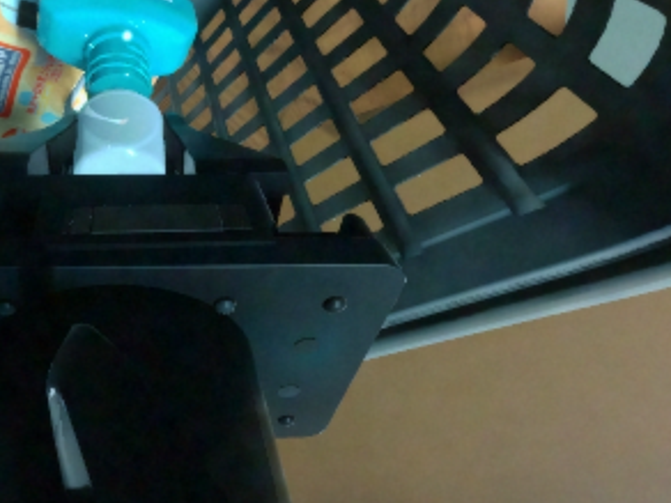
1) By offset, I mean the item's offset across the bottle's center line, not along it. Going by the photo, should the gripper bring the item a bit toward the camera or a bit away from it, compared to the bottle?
A bit toward the camera, 2.5 mm.
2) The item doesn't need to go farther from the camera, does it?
No, it doesn't.
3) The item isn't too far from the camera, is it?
Yes, it is.
